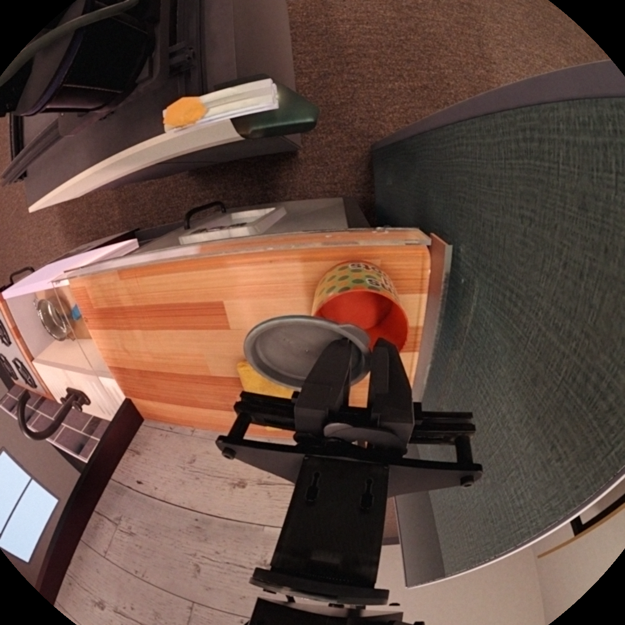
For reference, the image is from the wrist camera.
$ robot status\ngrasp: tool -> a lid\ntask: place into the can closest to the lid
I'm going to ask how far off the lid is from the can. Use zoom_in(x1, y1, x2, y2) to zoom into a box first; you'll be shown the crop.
zoom_in(180, 190, 540, 550)
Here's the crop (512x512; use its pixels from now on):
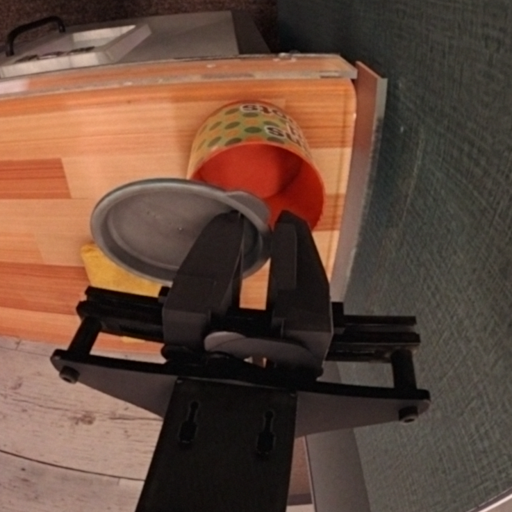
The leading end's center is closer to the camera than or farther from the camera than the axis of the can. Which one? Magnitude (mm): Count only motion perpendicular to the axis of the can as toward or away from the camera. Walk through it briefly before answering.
Leading end at (182, 230), can at (255, 207)
Gap along the axis ≈ 29.0 mm
Pushed straight in, it lands at (189, 188)
Its miss has a component of 16.7 px closer to the camera
Scale that way ≈ 1.93 px/mm
Offset = 16.7 / 1.93 = 8.7 mm
=> Closer, 8.7 mm
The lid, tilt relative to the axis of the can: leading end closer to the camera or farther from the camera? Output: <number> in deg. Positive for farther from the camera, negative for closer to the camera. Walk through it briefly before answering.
If it were straight, the lid would be seen about 39° from end-on
It's seen about 55° from end-on
Its rear end leans 55 - 39 = 16° farther from the camera, so its leading end points closer to the camera
=> -16
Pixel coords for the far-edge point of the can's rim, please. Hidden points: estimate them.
(250, 259)
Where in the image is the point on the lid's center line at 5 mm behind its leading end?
(180, 241)
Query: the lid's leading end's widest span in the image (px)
152 px
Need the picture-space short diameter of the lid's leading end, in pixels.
89 px
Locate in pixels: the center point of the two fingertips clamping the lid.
(259, 236)
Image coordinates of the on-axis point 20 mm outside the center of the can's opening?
(257, 235)
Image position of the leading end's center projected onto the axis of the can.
(259, 250)
